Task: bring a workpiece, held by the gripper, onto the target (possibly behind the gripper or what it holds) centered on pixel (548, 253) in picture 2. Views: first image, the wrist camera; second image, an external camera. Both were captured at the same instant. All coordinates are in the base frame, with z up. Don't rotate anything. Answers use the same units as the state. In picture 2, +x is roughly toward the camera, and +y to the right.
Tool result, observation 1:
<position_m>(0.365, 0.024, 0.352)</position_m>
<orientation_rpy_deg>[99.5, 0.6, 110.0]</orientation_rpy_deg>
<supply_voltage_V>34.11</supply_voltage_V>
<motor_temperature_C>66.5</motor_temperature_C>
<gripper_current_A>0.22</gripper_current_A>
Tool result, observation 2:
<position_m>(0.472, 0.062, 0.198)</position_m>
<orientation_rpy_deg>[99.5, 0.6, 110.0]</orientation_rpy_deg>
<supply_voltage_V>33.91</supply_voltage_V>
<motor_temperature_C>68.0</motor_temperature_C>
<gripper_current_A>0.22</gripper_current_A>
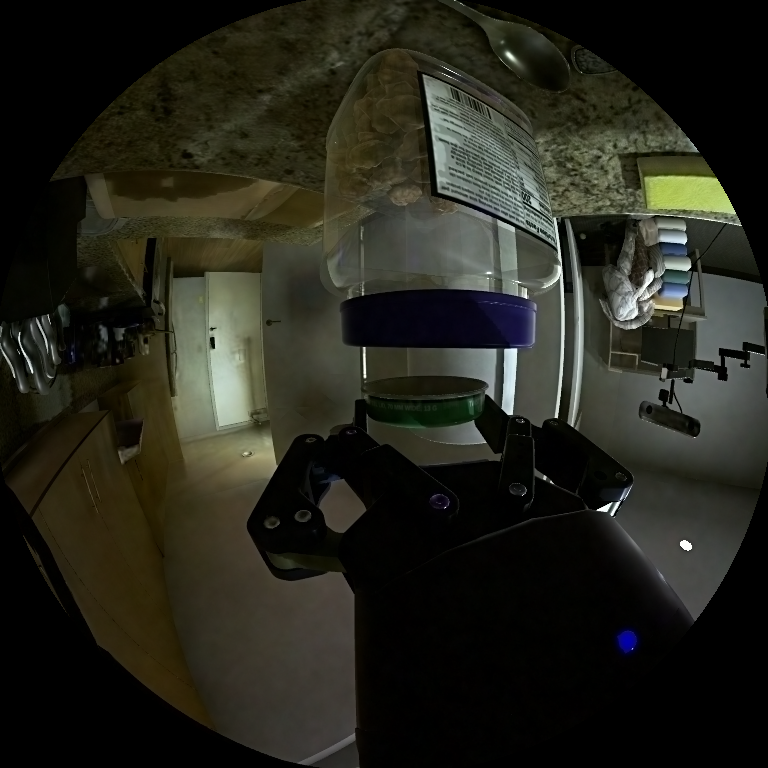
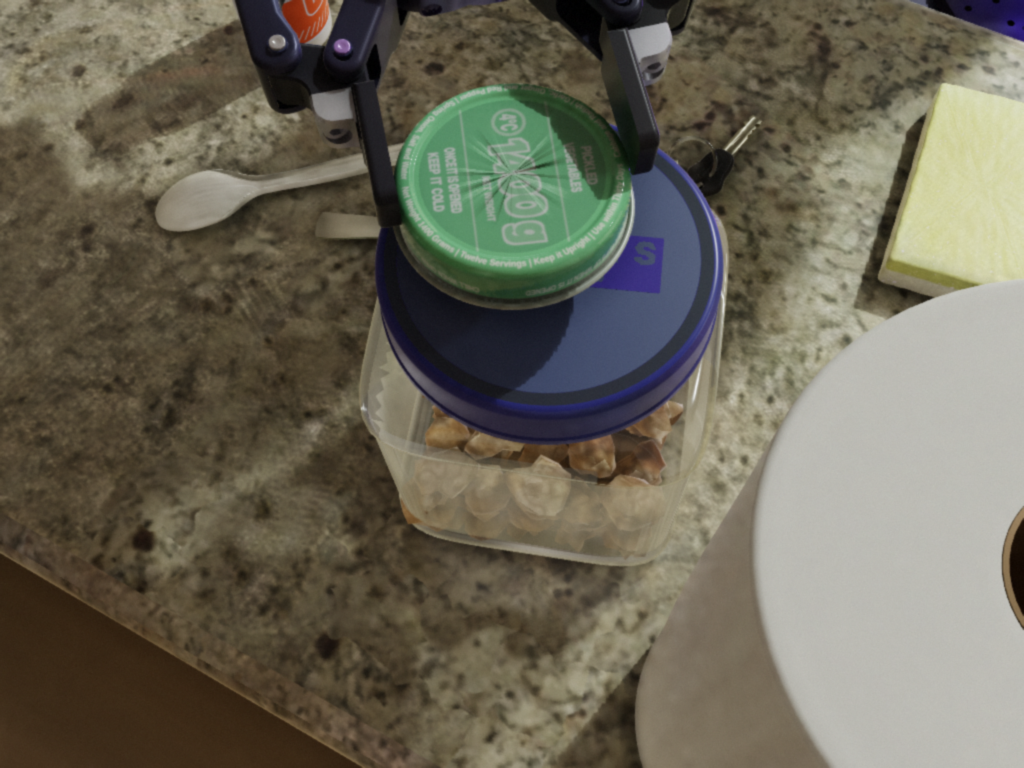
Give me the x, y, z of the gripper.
(0.472, 0.062, 0.198)
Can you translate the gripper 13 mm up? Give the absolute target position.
(0.472, 0.062, 0.211)
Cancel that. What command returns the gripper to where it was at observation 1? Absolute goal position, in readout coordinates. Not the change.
(0.365, 0.024, 0.352)
